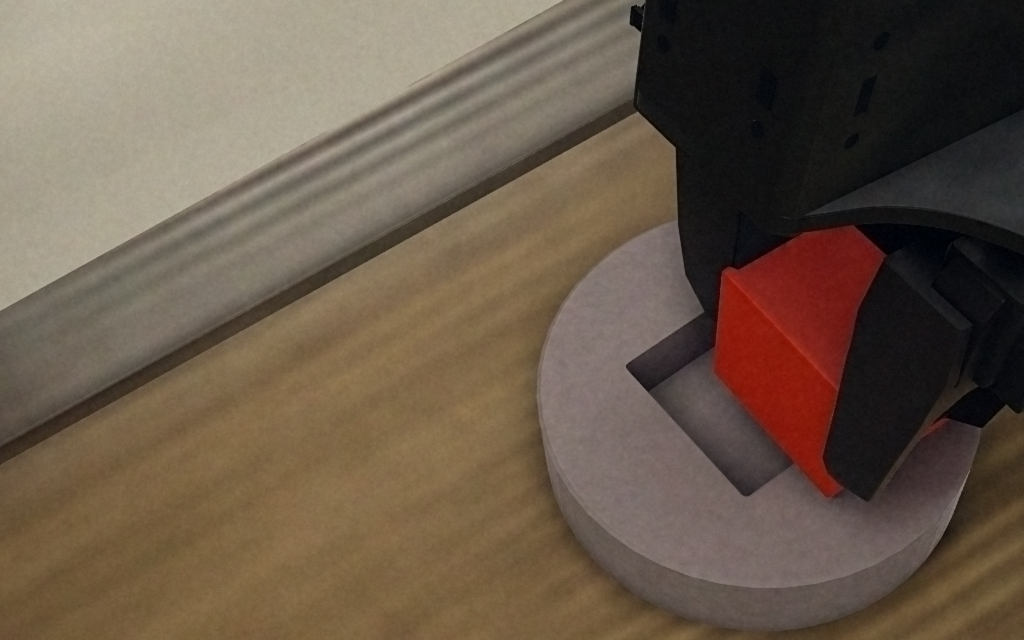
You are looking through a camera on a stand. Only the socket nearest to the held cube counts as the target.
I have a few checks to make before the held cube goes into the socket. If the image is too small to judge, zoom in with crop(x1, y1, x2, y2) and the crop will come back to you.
crop(404, 20, 1024, 640)
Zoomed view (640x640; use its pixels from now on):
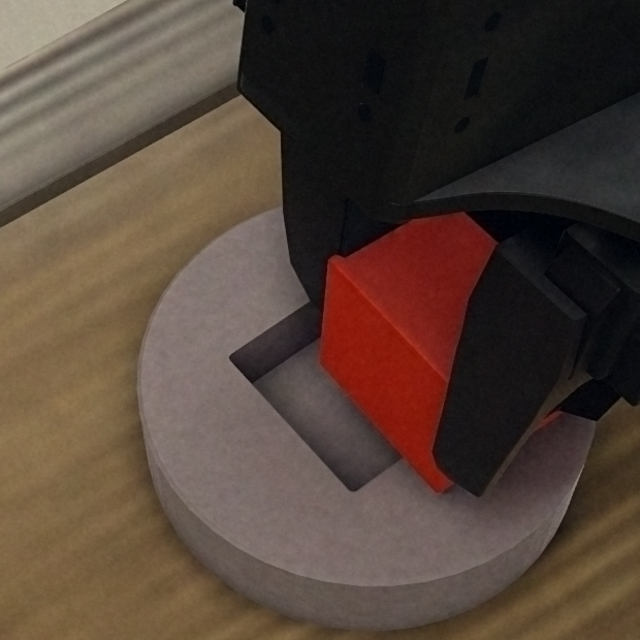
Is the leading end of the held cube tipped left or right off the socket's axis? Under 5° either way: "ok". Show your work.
Leading end at (446, 382)
20 mm back along its center line: (463, 309)
If it were straight, that would be at (459, 313)
The difference has a component of 3.2 px right
At about 7.03 px/mm, that's 3.2 / 7.03 = 0.5 mm
Its top leans asin(0.5 / 20) = 1° that way, so its leading end points left
=> ok
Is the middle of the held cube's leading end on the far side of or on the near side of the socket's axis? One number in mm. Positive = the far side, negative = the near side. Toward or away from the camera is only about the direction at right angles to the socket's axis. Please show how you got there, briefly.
Leading end at (446, 382), socket at (362, 370)
Gap along the axis ≈ 0.7 mm
Pushed straight in, it lands at (446, 384)
Its miss has a component of 1.7 px to the near side
Scale that way ≈ 5.37 px/mm
Offset = 1.7 / 5.37 = 0.3 mm
=> -0.3
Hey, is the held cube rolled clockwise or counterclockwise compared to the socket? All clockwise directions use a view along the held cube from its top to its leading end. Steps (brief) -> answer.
Across its leading end, its midline runs from (387, 320) to (510, 448)
Matched to the socket, that would run from (384, 322) to (512, 447)
So it's rolled about 2° clockwise
=> Clockwise
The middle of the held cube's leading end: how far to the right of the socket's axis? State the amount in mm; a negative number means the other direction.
13.3
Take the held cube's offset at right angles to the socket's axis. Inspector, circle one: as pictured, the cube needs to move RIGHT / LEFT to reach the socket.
Left
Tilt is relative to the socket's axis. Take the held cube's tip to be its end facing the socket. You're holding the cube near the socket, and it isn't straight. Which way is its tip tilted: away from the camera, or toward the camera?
toward
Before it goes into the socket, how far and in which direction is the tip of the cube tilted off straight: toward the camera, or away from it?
2° toward the camera
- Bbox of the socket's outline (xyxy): [226, 260, 503, 494]
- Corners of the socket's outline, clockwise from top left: (226, 356), (371, 260), (503, 385), (352, 494)
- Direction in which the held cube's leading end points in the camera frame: [0.07, 0.58, 0.81]
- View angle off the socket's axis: 31°
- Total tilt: 2°
